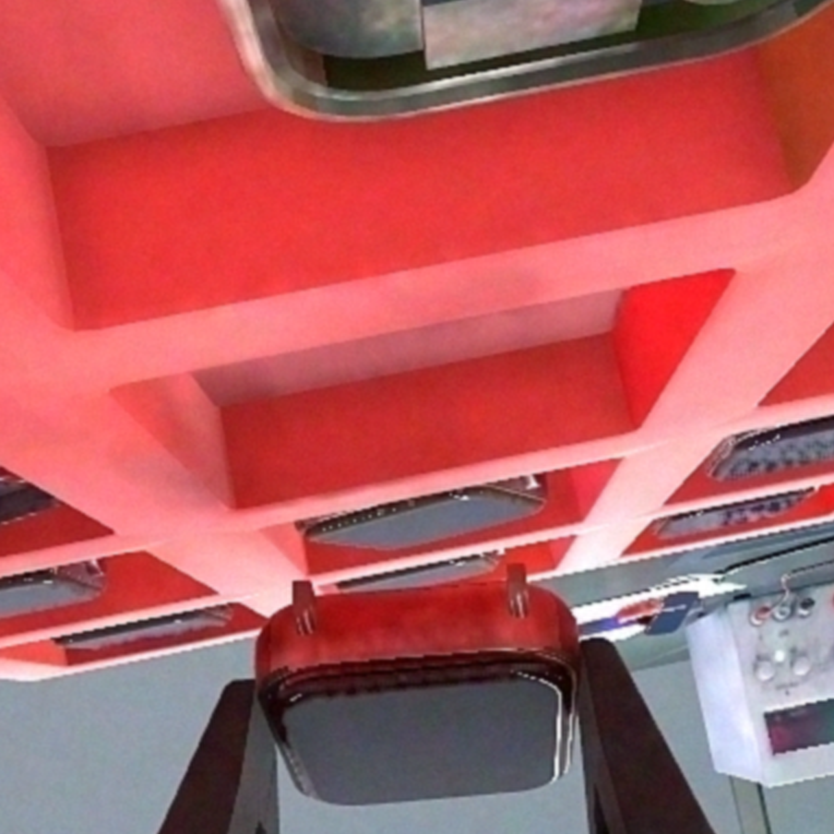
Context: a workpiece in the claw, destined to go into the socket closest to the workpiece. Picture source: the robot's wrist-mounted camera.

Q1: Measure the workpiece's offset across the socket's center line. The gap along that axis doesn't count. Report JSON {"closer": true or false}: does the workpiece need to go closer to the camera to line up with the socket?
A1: {"closer": true}
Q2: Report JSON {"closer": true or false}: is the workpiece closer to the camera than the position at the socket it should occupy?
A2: {"closer": false}
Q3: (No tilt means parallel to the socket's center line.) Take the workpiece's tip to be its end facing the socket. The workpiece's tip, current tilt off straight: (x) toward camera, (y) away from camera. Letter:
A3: y
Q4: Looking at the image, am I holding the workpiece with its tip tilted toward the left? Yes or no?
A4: No
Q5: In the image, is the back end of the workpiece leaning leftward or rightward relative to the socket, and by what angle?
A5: Leftward, 6°
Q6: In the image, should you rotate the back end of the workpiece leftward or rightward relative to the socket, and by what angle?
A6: Rightward, 6°
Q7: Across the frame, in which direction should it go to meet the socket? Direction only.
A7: right
